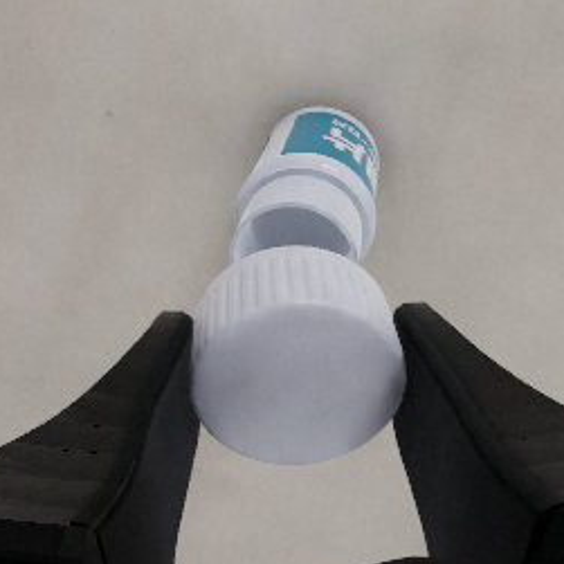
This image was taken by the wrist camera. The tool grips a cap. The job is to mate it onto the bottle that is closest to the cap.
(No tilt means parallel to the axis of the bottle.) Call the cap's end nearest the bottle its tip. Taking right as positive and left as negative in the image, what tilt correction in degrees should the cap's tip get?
11°

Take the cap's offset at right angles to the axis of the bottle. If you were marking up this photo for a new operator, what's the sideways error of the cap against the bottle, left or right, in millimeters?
Right, 3.3 mm

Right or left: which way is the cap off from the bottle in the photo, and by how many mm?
Right, 3.3 mm

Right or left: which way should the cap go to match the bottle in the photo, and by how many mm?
Left, 3.3 mm

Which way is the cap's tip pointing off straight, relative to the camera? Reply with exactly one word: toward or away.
away

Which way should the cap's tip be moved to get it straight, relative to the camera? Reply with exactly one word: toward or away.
toward

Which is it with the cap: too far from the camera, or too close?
Too close to the camera, 7.5 mm.

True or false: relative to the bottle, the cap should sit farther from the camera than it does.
True

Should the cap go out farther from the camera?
Yes
